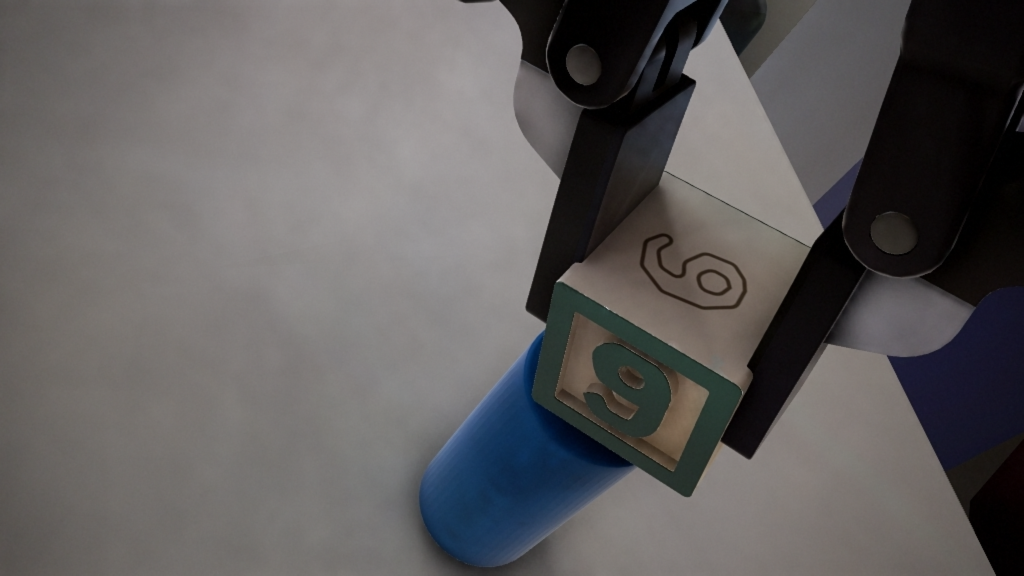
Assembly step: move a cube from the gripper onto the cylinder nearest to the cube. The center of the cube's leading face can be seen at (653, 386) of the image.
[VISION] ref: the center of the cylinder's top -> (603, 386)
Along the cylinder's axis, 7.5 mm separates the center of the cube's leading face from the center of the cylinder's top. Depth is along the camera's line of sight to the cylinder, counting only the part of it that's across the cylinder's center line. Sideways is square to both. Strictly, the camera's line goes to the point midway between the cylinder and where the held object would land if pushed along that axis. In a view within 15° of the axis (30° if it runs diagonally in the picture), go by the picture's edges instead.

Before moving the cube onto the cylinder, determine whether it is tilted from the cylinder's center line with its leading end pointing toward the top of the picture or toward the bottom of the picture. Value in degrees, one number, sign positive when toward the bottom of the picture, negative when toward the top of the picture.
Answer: 16

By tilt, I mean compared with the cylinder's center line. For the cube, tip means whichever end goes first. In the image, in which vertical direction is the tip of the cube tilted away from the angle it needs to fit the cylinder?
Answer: Down

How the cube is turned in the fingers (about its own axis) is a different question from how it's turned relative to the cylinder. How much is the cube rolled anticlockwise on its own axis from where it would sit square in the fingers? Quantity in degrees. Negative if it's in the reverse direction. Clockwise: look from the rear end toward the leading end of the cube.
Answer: 2

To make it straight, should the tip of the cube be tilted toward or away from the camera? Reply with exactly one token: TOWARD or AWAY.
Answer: TOWARD

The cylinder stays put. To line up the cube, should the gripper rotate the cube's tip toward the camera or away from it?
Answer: Rotate the tip 6° toward the camera.

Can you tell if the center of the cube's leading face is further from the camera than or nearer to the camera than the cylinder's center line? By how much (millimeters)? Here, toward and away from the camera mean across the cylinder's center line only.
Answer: 2.1 mm further

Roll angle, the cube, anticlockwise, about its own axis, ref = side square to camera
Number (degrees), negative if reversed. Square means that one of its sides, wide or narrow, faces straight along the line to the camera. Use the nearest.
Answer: -13
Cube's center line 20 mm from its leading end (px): (681, 312)
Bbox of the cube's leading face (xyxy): [530, 289, 770, 500]
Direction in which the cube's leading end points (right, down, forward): [-0.10, 0.64, 0.76]
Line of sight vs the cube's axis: 37°
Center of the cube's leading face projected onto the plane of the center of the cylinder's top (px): (632, 404)
